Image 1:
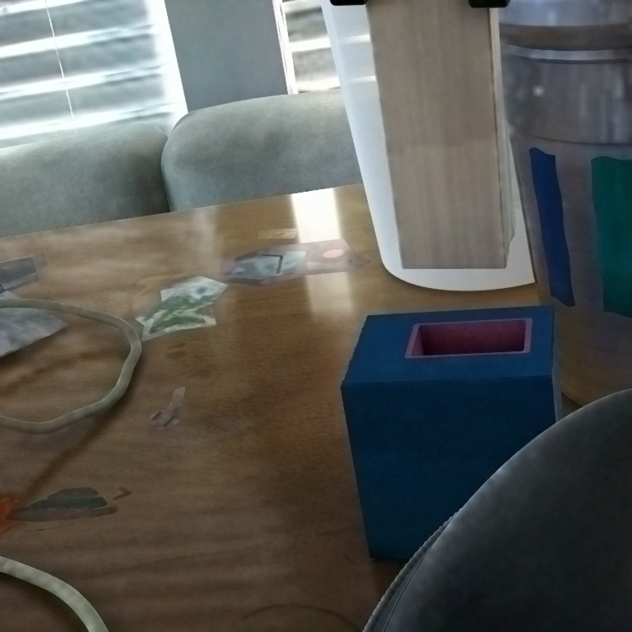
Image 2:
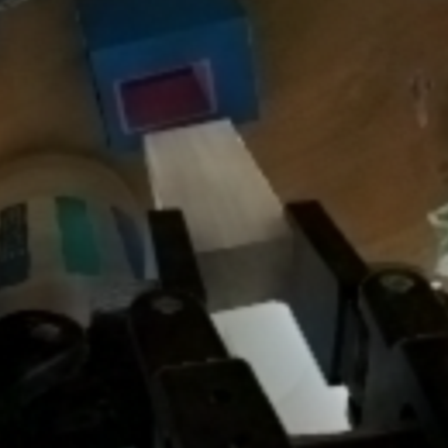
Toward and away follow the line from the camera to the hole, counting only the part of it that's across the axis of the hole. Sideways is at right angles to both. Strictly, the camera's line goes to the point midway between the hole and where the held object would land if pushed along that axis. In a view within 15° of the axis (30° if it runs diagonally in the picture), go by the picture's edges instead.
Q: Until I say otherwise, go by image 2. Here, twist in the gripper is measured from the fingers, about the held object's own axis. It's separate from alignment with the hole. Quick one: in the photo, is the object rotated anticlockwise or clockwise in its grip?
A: It's rotated anticlockwise in its grip.

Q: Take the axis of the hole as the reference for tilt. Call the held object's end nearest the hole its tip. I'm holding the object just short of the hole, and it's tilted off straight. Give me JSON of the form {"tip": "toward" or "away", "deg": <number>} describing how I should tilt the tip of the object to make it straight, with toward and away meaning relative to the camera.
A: {"tip": "toward", "deg": 12}

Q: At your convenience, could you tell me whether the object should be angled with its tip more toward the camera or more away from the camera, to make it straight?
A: Toward

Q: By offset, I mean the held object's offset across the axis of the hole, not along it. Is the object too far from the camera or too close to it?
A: Too far from the camera, by 8 mm.

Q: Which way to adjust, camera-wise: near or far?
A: Near.

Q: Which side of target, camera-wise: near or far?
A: Far.

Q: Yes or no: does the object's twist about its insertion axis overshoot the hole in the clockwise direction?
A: Yes
